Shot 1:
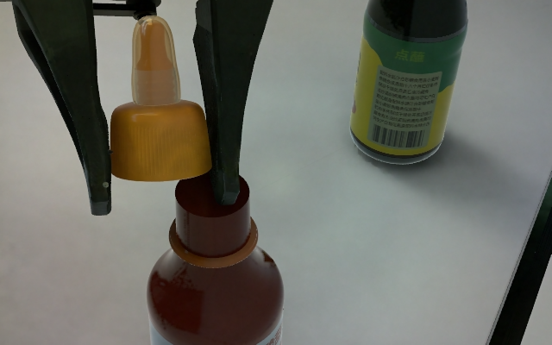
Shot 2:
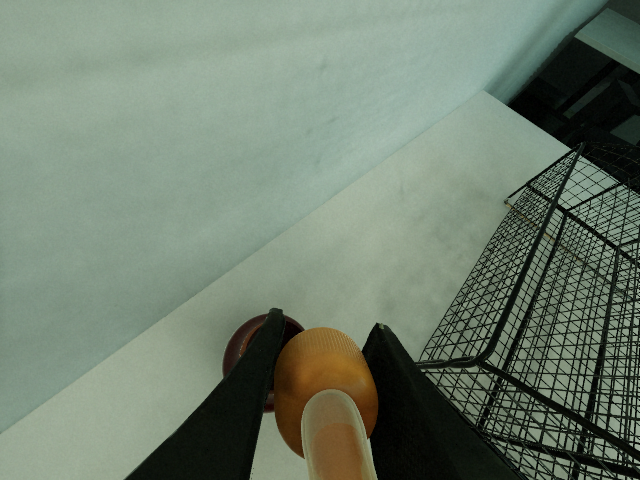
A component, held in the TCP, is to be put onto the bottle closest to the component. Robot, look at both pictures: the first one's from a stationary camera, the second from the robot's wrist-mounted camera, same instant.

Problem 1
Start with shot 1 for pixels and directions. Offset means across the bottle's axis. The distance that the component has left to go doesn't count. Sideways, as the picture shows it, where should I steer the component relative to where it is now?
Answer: Further right
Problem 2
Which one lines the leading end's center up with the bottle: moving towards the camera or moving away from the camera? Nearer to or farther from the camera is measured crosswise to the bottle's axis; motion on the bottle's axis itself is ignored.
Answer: towards
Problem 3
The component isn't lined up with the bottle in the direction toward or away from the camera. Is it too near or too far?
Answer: Too far
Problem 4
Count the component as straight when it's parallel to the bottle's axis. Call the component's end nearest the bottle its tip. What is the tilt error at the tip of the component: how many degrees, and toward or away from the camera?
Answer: 27.7° toward the camera
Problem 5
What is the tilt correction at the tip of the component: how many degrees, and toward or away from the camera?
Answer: 27.7° away from the camera
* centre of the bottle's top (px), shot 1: (212, 191)
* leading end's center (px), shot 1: (161, 169)
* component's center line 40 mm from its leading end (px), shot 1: (155, 45)
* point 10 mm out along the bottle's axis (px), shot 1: (212, 168)
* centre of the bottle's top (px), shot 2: (277, 352)
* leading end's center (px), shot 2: (320, 372)
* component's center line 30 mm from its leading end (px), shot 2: (334, 436)
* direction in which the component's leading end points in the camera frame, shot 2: [-0.11, 0.04, 0.99]
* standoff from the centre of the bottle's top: 7.6 mm
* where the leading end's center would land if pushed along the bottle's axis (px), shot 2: (316, 372)
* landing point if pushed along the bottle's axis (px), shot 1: (162, 187)
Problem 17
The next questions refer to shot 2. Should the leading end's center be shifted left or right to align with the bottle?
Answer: left
